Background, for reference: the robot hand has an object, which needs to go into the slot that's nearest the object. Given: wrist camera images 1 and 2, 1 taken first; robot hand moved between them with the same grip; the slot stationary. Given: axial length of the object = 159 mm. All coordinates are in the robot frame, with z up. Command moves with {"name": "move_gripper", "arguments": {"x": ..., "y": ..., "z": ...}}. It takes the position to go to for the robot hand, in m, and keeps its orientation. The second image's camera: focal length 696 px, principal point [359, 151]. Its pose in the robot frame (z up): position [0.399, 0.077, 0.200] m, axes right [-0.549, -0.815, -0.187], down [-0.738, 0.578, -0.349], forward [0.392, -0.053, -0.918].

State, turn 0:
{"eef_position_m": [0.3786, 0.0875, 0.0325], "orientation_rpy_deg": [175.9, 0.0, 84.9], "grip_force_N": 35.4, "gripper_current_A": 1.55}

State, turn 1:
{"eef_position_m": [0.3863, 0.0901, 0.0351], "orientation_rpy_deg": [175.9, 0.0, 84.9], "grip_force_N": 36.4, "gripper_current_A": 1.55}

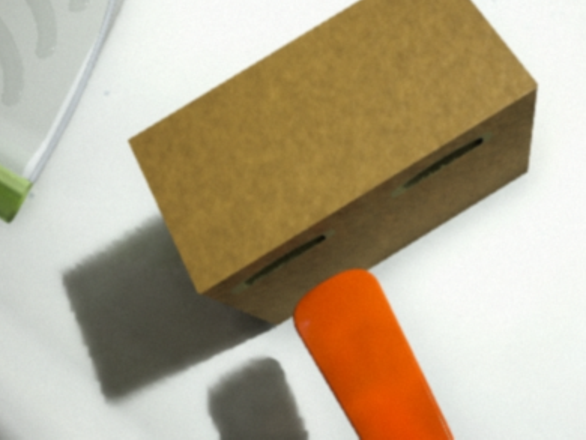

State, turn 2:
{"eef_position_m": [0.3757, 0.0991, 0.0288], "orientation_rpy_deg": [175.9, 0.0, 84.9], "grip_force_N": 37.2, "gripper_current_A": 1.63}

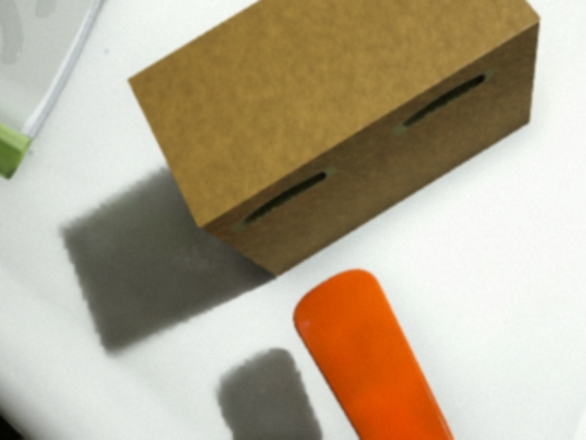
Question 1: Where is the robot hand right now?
[0.3757, 0.0991, 0.0288]
